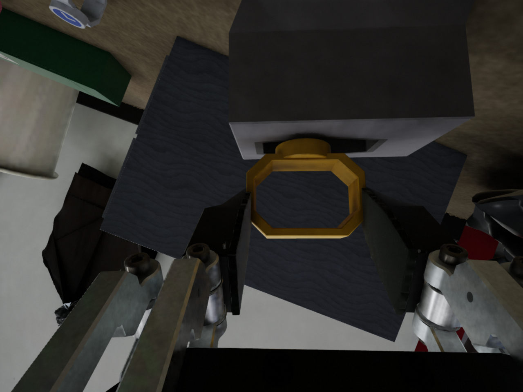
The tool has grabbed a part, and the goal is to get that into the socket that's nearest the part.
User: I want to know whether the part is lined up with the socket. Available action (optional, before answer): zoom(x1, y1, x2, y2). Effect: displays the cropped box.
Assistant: zoom(160, 40, 450, 330)
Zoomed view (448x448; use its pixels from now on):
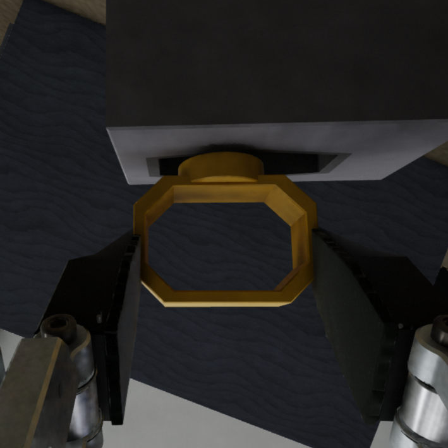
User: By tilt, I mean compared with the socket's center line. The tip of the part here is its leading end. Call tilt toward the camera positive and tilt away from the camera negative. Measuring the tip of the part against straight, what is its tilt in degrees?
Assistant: -4.2°
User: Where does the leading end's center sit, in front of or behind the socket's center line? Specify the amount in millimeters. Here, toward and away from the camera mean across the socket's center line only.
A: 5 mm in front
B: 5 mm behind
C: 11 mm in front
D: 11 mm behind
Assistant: C
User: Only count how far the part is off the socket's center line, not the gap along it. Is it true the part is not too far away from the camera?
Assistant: Yes
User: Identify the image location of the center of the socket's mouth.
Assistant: (243, 165)
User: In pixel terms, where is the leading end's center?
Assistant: (220, 167)
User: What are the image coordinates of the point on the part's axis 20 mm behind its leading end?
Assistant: (222, 235)
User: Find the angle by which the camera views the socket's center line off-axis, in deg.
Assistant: 73.9
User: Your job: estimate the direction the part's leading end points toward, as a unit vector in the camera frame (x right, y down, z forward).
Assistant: [0.00, -0.98, 0.20]
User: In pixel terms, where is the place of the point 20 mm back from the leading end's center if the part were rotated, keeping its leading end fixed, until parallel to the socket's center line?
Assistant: (222, 236)
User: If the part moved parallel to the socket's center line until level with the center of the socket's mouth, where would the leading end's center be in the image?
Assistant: (220, 156)
